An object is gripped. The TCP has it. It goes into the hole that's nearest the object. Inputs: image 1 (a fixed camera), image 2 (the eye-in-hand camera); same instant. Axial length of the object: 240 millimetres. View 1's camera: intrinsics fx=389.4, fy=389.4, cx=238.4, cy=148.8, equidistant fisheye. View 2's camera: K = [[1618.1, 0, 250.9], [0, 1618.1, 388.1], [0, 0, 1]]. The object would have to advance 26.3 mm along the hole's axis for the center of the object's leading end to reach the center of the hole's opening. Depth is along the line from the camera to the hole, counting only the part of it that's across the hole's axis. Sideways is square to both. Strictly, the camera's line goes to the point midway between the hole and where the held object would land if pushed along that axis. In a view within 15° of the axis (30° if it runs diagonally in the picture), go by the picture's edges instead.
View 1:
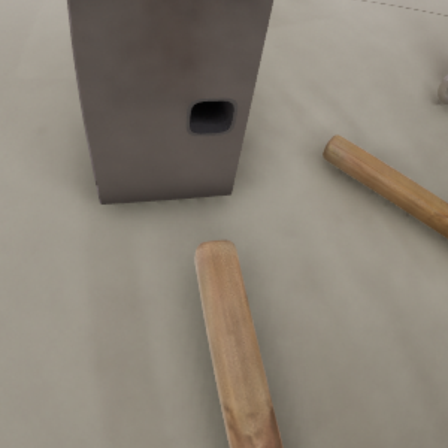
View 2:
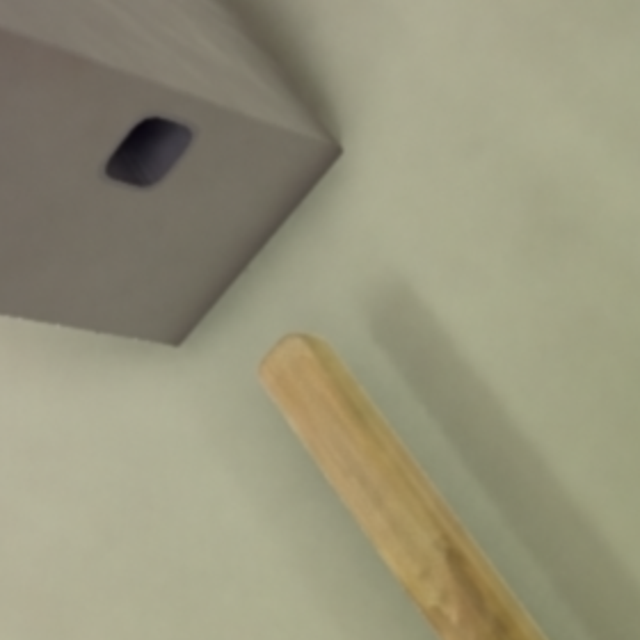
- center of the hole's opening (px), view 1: (211, 117)
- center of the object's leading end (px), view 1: (213, 246)
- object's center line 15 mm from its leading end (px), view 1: (229, 325)
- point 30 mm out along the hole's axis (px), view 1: (242, 242)
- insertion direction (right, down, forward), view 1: [-0.21, -0.73, 0.65]
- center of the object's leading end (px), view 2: (285, 350)
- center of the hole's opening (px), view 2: (149, 152)
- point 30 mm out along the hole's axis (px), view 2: (282, 343)
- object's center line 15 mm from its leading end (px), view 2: (360, 454)
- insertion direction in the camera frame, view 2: [-0.49, -0.72, 0.49]
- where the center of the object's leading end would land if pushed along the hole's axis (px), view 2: (173, 188)
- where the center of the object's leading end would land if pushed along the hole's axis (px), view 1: (193, 142)

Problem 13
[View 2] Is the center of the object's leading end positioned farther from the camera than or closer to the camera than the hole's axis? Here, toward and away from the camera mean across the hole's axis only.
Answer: farther

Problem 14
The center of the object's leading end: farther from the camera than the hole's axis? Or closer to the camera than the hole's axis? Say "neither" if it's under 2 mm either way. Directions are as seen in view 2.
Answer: farther

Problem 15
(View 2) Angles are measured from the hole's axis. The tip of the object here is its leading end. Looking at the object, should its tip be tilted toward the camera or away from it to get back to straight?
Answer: away

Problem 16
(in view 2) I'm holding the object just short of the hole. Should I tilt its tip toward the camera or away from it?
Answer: Away from the camera.
